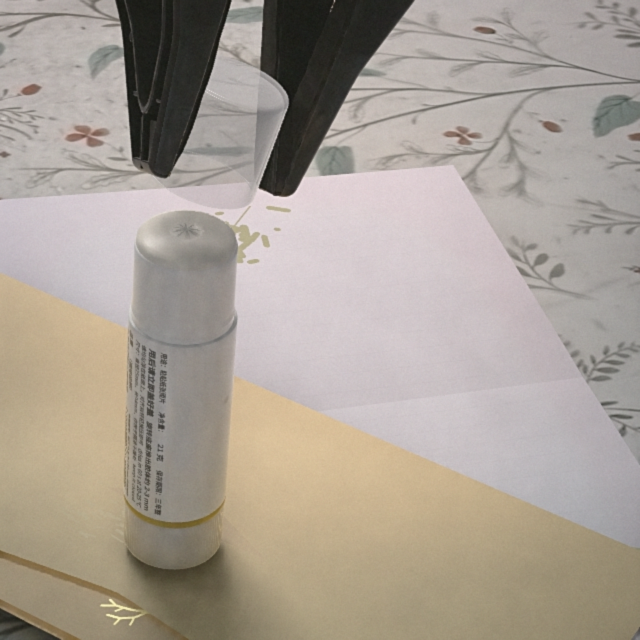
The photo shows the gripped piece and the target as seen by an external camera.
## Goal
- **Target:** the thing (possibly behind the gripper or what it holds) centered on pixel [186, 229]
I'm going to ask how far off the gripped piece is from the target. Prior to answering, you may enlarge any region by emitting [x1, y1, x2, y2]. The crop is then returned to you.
[40, 30, 350, 340]
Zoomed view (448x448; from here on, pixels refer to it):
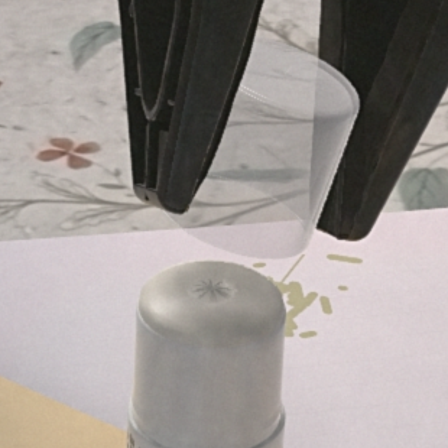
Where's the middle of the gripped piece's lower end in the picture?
x=231, y=214
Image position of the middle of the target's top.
x=212, y=287
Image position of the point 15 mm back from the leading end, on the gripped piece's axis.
x=262, y=132
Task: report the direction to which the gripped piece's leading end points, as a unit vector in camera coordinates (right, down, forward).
[-0.35, 0.82, 0.46]
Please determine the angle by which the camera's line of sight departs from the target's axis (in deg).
57
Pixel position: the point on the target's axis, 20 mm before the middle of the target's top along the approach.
x=217, y=177
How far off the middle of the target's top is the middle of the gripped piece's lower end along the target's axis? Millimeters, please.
7.9 mm
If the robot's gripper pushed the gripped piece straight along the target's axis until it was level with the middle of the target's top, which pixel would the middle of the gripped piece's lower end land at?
x=229, y=257
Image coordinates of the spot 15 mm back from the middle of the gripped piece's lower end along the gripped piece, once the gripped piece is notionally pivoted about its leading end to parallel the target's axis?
x=235, y=131
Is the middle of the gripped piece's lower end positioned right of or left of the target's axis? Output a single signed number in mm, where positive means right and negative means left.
2.4
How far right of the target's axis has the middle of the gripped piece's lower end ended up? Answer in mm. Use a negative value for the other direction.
2.4
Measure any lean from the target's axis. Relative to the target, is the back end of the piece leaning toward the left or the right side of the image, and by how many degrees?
Toward the right side, 16 degrees
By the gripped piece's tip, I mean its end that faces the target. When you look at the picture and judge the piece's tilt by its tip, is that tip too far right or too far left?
The tip is too far left.
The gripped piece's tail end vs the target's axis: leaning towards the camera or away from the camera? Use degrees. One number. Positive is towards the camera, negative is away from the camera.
-6
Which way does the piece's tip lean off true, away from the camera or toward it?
Toward
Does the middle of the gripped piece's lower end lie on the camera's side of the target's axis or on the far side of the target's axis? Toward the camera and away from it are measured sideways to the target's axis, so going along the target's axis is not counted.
Far side
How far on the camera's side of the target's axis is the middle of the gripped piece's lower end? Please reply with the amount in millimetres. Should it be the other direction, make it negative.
-9.1
